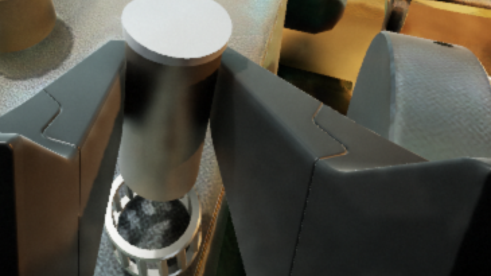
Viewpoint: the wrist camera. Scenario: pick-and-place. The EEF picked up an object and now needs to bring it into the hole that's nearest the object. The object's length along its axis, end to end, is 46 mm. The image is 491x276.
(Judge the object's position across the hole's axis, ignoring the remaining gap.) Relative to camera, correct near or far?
Near
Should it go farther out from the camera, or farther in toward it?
Farther in toward the camera, 6.1 mm.
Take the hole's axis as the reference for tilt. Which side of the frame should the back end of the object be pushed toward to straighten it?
Left
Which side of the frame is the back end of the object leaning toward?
Right
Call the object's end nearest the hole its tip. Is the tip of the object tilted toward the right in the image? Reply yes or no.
no
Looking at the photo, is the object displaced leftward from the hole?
No
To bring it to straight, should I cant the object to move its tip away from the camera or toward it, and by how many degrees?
Tip away from the camera, 5.1°
